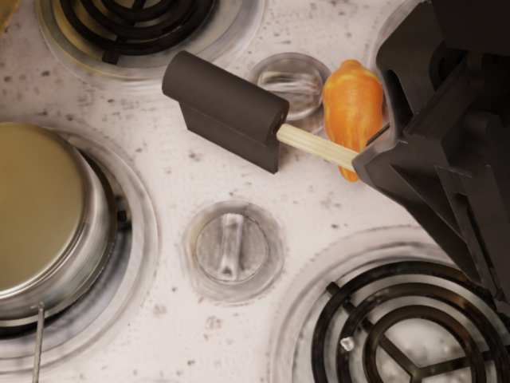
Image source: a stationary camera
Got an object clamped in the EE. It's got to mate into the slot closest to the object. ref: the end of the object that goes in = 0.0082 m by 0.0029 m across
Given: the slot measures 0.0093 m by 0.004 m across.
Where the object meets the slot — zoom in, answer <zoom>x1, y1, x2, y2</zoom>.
<zoom>240, 90, 340, 190</zoom>
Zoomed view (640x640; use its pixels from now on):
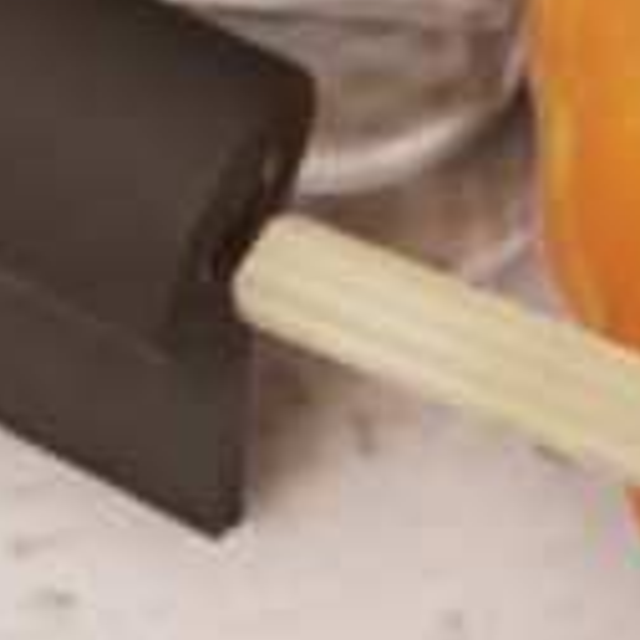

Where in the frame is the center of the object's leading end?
(255, 259)

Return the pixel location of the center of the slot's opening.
(240, 218)

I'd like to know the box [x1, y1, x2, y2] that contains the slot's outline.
[207, 154, 272, 282]

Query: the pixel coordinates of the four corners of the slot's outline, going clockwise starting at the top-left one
(272, 154), (272, 181), (208, 282), (207, 256)

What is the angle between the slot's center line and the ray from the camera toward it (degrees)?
77

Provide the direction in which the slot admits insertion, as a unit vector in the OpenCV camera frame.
[-0.86, -0.46, 0.21]

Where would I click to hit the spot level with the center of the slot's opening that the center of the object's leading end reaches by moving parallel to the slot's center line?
(225, 243)

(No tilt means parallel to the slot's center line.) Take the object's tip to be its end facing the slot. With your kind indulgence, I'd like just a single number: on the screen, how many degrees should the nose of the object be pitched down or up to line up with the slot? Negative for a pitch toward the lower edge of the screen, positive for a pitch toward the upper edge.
+4°

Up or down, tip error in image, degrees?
Down 4°

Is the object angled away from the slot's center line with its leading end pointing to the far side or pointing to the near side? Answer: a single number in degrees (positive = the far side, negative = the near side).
9

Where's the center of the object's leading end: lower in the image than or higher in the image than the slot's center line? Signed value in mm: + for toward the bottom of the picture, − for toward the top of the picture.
2

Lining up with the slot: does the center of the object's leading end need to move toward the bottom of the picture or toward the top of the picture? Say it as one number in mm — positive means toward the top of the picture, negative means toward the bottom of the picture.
2
